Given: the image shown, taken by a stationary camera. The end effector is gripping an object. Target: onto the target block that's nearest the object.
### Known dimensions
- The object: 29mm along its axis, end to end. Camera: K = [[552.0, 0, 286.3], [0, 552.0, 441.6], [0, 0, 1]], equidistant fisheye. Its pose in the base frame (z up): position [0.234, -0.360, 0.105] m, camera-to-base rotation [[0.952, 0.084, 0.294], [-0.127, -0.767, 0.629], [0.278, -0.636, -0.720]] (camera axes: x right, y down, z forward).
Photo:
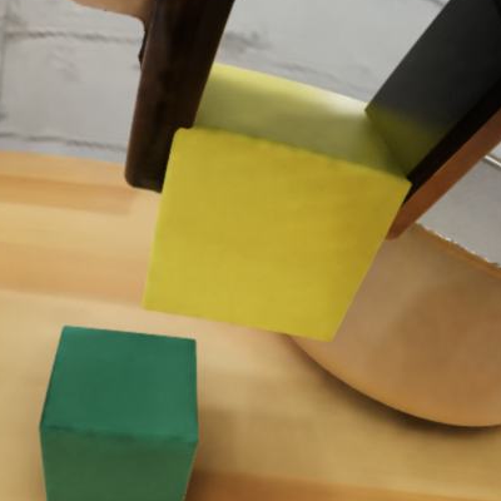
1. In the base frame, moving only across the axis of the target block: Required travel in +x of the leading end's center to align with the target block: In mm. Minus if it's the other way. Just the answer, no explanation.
-17
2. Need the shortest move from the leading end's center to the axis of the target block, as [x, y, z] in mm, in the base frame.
[-16.6, 0.8, 0.0]
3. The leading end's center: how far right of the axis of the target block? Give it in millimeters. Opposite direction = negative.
17
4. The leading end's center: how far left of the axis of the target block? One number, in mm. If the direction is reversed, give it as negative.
-17
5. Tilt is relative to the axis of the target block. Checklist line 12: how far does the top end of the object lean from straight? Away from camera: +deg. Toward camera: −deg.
-5°
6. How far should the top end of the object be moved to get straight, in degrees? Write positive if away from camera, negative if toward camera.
+5°
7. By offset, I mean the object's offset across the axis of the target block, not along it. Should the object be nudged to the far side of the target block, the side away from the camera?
No
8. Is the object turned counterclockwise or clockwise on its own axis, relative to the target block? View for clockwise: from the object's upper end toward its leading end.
Clockwise
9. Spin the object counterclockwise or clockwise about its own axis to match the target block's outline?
Counterclockwise
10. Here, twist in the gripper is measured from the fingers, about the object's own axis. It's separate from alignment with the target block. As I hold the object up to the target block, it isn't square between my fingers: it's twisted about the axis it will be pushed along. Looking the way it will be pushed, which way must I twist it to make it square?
Counterclockwise
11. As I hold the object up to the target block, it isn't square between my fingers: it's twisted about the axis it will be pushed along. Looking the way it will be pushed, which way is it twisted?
Clockwise
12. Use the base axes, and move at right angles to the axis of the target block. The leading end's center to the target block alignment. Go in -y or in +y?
+y
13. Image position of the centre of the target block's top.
[124, 377]
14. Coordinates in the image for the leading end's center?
[239, 268]
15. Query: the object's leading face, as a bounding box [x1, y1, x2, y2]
[140, 208, 331, 344]
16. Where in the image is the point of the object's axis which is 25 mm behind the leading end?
[284, 134]
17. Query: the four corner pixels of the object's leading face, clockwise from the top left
[162, 208], [314, 239], [331, 344], [140, 311]
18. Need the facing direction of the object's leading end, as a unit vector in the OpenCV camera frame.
[-0.30, 0.56, 0.77]
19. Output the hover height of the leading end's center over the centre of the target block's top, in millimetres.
28 mm
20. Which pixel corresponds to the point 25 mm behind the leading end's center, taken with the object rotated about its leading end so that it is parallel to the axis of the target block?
[280, 128]
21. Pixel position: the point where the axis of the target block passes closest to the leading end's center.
[139, 252]
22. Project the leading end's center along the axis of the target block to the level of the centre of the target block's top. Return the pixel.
[207, 388]
